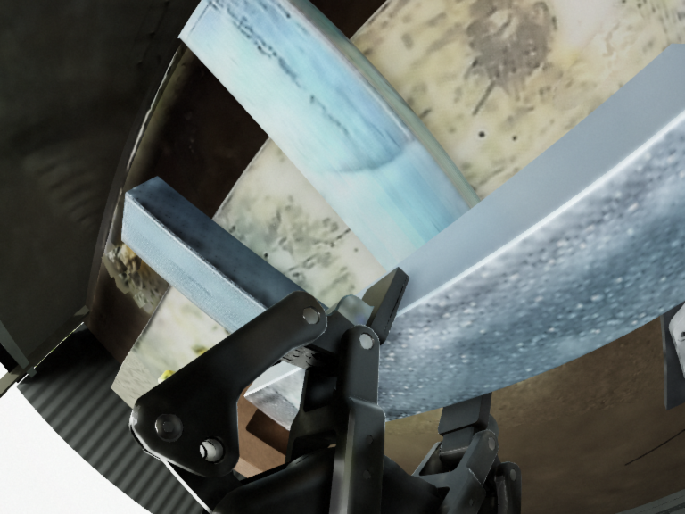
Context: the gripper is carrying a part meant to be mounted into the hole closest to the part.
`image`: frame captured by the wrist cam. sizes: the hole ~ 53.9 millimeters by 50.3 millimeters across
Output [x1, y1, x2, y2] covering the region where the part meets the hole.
[170, 134, 550, 514]
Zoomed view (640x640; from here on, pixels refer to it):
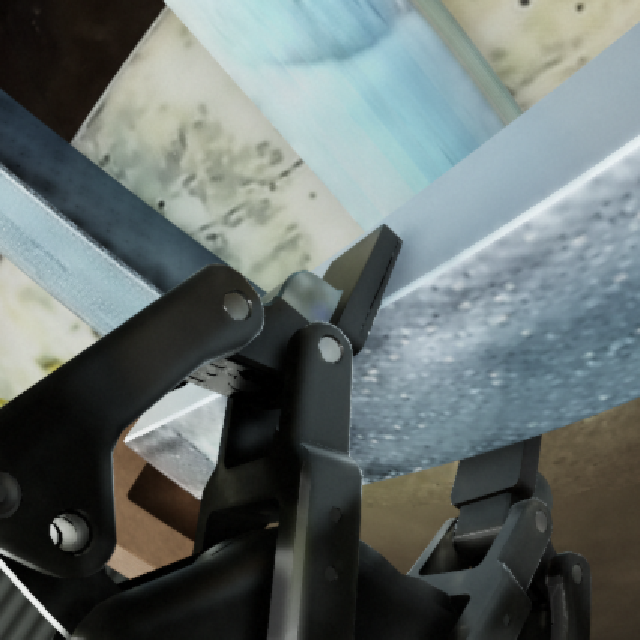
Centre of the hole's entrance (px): (197, 487)
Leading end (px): (198, 436)
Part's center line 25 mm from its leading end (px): (224, 426)
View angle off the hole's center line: 28 deg
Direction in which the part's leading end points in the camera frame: [-0.56, 0.50, 0.66]
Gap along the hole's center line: 25.5 mm
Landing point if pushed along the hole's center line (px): (177, 452)
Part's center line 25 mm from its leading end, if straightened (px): (222, 418)
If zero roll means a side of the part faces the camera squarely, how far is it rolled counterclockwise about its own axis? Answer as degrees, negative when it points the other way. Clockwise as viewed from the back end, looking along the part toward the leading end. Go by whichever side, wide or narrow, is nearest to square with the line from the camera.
32
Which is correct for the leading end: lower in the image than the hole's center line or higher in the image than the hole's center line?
Higher
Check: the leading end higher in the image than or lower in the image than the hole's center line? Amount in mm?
15.9 mm higher
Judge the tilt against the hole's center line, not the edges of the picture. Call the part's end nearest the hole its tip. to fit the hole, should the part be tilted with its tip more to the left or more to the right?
right
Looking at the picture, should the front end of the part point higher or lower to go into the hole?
lower
